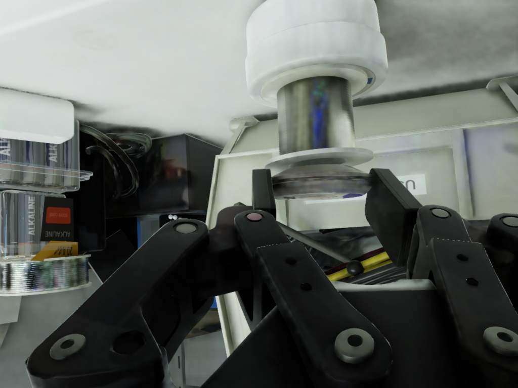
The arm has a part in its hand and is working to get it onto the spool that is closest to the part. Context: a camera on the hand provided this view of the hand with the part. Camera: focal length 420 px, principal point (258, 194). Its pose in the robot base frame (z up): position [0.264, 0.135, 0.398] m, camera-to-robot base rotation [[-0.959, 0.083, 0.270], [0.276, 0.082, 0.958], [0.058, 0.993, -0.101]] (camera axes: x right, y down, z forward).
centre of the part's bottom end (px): (318, 169)
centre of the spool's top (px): (317, 164)
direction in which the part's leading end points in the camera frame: [-0.03, -1.00, 0.09]
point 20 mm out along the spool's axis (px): (321, 213)
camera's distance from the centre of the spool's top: 17.0 cm
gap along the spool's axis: 1.7 mm
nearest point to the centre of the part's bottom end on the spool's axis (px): (317, 168)
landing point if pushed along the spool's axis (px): (317, 165)
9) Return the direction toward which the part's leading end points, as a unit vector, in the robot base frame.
[-0.03, -0.01, -1.00]
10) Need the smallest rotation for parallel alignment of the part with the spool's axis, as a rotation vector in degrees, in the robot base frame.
[0, -2, 0]
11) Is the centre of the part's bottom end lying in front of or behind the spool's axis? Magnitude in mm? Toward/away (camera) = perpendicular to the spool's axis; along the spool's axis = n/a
Can't tell exactly from this view: somewhere between 3.0 mm in front and 8.0 mm behind. A closer look or another angle would help.
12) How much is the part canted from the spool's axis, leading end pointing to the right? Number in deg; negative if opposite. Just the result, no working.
2
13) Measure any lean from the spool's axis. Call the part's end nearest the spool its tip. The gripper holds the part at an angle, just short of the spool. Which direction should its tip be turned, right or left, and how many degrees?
Left, 2 degrees
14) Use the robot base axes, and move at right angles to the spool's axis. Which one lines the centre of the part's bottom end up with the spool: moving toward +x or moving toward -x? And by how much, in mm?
0.3 mm -x
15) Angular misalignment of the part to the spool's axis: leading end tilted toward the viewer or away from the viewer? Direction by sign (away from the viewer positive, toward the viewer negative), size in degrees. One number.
-1
